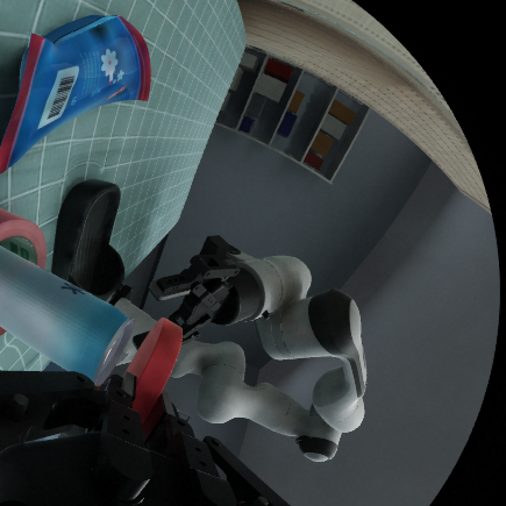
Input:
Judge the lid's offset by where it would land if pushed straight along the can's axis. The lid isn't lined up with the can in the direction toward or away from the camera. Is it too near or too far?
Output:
Too far

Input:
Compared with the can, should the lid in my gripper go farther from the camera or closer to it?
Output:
It should go closer to the camera.

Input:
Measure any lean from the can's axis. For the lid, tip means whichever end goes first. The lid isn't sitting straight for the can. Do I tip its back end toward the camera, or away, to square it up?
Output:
Toward

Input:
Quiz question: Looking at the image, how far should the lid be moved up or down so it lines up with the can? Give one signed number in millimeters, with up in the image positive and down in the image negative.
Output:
+8.0 mm

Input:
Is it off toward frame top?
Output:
No

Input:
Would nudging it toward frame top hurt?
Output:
No
